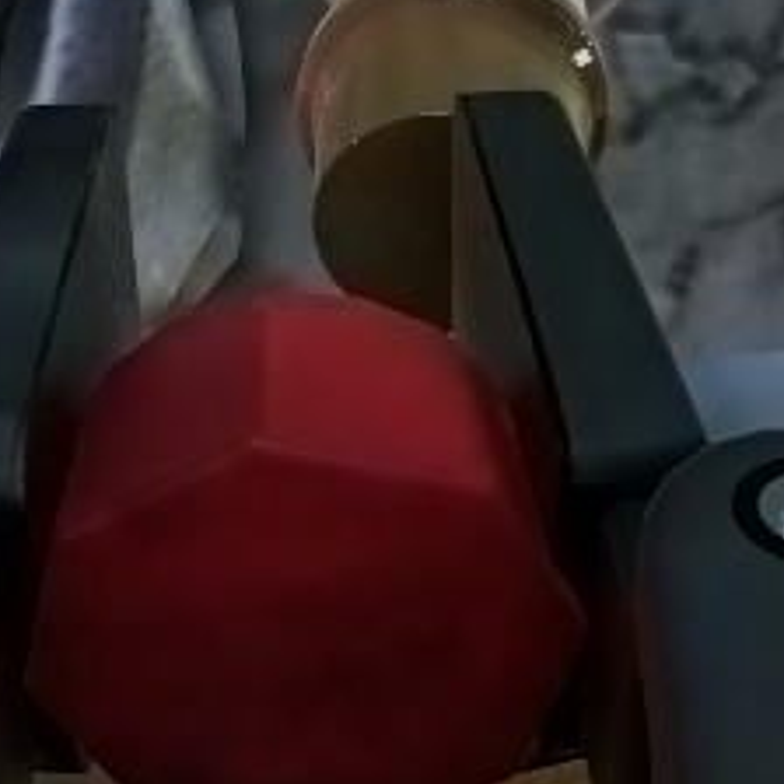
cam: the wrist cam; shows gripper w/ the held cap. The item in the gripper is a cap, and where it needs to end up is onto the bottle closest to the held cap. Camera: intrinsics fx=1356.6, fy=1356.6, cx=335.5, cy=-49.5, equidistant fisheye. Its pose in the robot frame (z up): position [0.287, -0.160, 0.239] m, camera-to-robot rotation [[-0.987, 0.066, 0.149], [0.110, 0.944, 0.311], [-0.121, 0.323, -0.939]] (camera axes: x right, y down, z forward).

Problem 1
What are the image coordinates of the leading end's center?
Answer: (299, 491)
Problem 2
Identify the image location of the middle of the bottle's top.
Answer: (440, 229)
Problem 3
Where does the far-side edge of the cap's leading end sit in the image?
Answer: (278, 661)
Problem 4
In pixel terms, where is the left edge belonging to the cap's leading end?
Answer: (69, 464)
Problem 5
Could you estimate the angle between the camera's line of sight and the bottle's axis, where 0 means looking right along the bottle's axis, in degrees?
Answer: 31
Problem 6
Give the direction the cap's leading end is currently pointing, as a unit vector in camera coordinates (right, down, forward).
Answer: [-0.03, -0.19, 0.98]
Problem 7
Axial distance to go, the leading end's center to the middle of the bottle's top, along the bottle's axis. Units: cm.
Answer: 2.98 cm
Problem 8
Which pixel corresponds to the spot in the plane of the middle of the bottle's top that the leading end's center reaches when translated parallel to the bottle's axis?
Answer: (360, 209)
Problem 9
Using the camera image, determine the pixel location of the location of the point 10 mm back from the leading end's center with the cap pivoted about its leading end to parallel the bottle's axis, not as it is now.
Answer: (268, 630)
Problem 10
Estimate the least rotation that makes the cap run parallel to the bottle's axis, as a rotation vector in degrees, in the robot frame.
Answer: [-7, 9, 0]
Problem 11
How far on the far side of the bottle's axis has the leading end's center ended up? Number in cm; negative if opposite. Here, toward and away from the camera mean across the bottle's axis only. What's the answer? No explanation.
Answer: -0.06
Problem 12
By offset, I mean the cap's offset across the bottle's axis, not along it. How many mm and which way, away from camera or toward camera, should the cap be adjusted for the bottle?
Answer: 0.6 mm away from the camera.
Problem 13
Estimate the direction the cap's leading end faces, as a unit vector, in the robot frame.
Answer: [0.16, 0.12, -0.98]
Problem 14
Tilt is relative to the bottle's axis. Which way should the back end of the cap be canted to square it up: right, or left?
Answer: It should be canted left.
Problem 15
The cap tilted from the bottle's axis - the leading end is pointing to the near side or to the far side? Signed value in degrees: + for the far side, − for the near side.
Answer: 9
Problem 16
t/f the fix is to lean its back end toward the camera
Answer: false
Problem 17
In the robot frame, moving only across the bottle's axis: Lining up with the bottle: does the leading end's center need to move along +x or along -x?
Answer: -x
